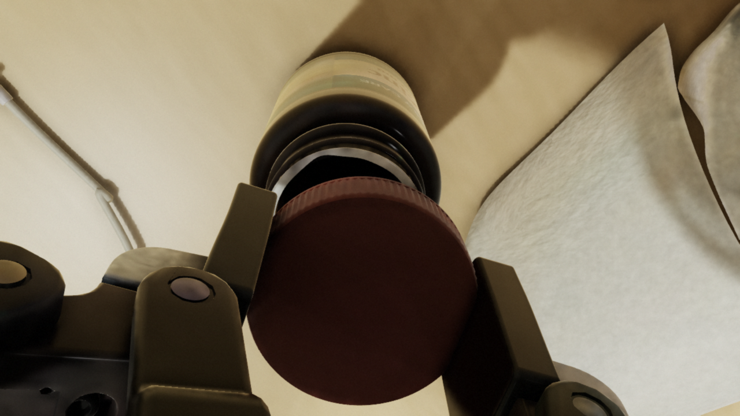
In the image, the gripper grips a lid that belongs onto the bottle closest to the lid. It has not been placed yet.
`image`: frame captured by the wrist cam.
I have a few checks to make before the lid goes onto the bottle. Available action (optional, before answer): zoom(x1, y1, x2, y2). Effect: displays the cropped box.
zoom(120, 0, 520, 400)
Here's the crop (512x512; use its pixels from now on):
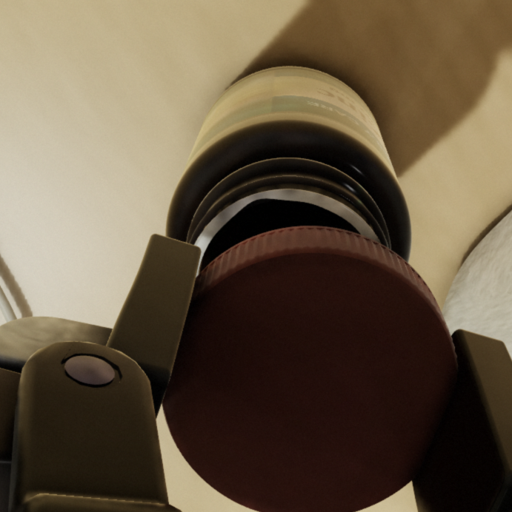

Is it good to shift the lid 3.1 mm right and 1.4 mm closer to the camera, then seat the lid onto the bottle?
No. That move goes the wrong way. Tilt the lid's back end 2.8° farther from the camera, pivoting on its leading end. Move the lid 3.1 mm left and 1.4 mm closer to the camera. Then guide it straight on.

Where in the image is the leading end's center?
[308, 359]

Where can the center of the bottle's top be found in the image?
[288, 289]

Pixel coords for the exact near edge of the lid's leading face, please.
[307, 225]

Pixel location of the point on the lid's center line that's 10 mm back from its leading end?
[310, 390]

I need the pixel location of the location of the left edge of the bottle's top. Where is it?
[183, 289]

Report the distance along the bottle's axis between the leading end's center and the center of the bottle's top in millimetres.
23.4 mm
